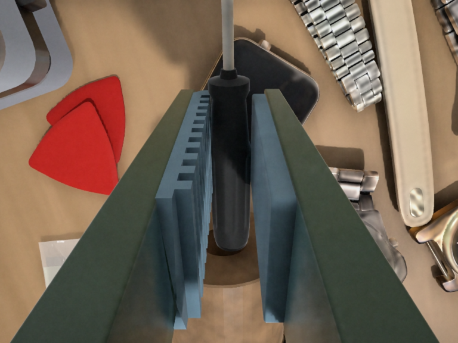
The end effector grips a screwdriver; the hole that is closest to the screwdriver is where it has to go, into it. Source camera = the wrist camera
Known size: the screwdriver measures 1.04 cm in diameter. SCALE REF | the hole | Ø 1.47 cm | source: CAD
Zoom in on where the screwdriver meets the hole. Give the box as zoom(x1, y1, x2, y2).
zoom(100, 90, 350, 340)
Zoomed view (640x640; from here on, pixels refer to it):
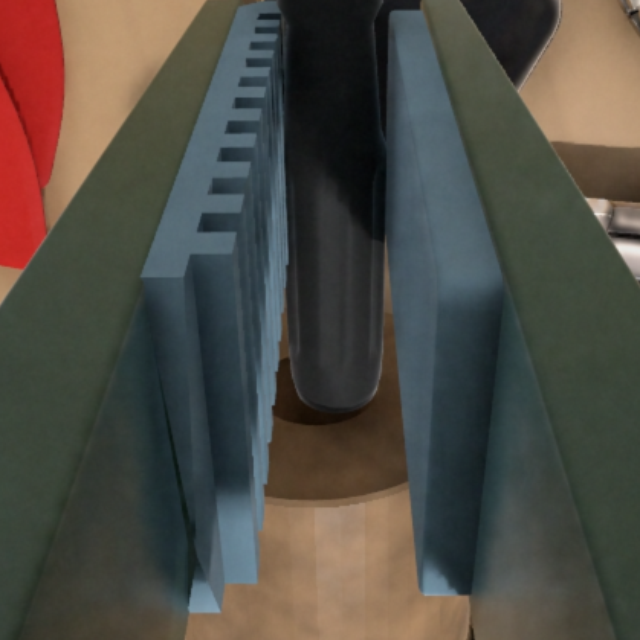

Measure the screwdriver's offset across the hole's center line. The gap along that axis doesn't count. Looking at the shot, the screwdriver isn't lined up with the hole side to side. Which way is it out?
Right
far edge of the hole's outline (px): (317, 351)
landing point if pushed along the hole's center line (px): (337, 408)
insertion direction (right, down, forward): [0.02, 0.91, 0.41]

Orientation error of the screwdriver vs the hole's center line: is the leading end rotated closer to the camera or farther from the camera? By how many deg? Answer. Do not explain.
farther, 7°
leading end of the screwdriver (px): (336, 390)

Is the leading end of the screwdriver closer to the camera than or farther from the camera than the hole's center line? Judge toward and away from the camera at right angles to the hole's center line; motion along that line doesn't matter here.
closer

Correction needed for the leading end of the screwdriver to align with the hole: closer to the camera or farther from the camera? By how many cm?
farther, 0.45 cm
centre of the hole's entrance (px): (317, 386)
